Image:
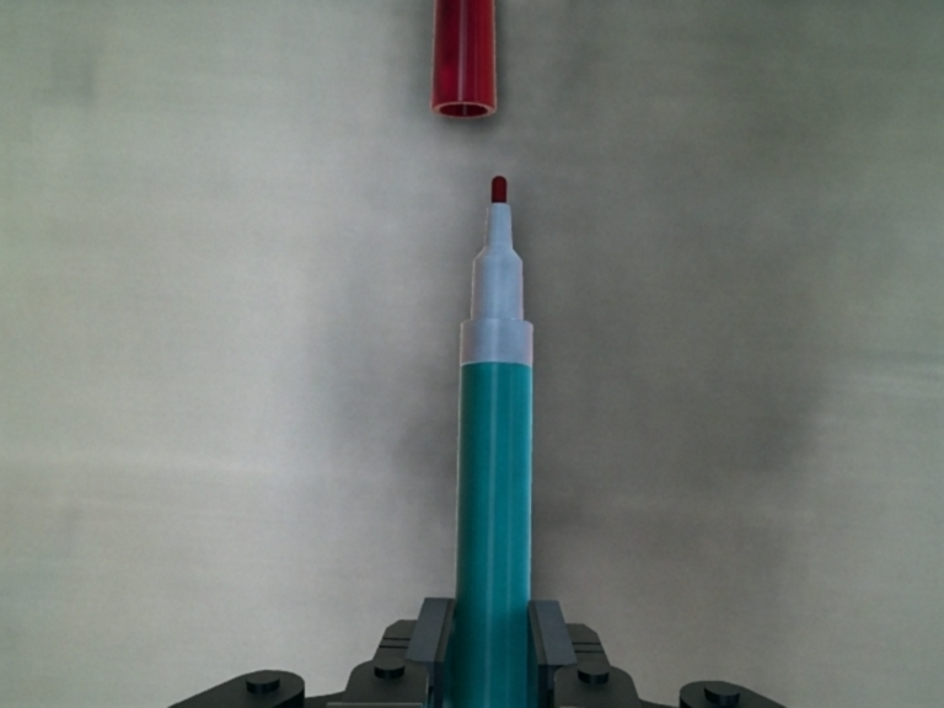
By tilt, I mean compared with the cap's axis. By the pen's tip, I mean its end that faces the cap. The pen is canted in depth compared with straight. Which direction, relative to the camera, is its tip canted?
Away from the camera
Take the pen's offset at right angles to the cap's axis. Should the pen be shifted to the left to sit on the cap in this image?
Yes
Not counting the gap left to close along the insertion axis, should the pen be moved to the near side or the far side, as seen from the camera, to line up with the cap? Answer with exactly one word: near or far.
far
